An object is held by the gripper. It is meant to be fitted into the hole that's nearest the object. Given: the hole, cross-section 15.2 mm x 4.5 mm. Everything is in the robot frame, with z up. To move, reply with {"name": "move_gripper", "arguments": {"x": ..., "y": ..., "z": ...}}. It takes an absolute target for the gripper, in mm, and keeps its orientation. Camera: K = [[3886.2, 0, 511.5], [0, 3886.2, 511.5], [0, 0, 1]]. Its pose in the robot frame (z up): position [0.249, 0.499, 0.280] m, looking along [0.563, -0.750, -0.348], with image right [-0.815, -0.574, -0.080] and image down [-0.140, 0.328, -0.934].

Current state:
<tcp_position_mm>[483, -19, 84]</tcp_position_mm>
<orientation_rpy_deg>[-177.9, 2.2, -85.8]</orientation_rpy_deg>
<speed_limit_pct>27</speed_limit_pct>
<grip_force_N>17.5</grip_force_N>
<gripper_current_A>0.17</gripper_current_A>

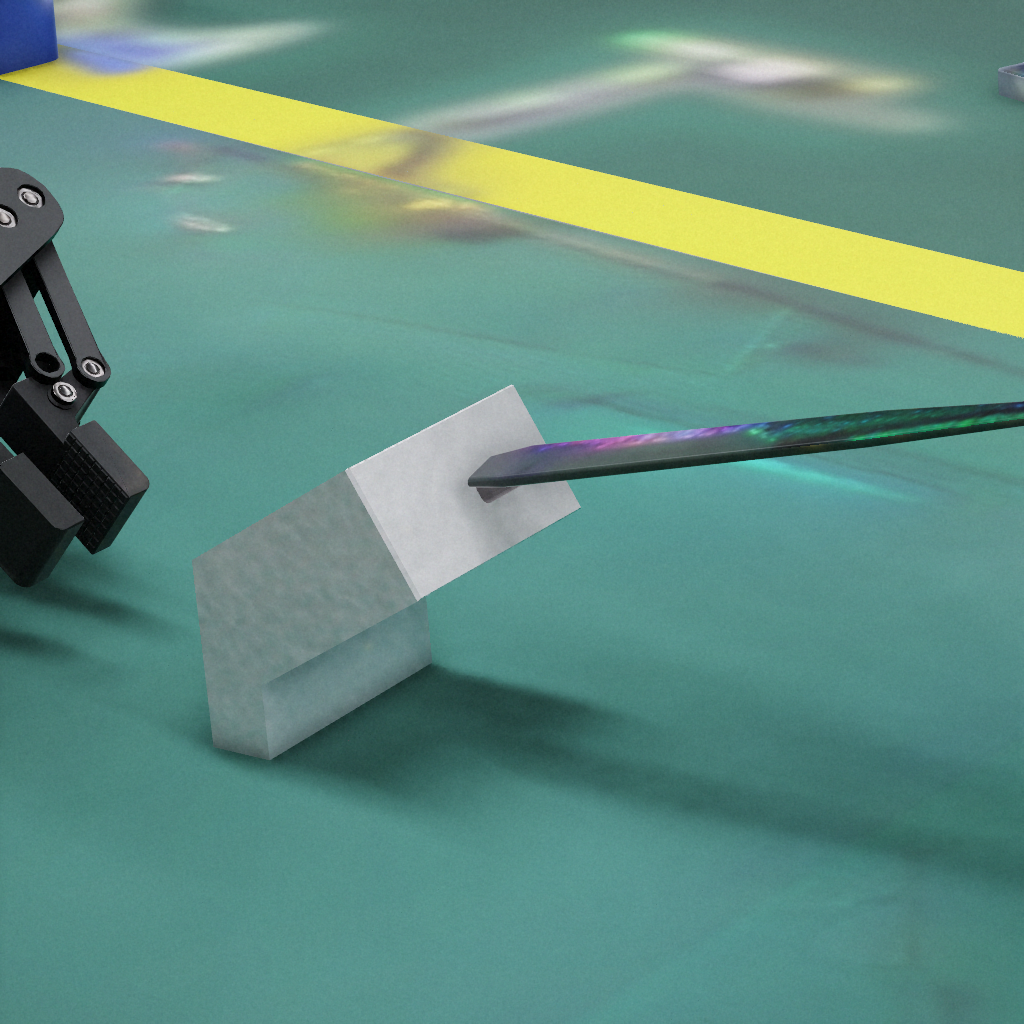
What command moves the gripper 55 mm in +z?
{"name": "move_gripper", "arguments": {"x": 483, "y": -19, "z": 139}}
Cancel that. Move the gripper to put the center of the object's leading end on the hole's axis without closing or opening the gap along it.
{"name": "move_gripper", "arguments": {"x": 481, "y": -29, "z": 81}}
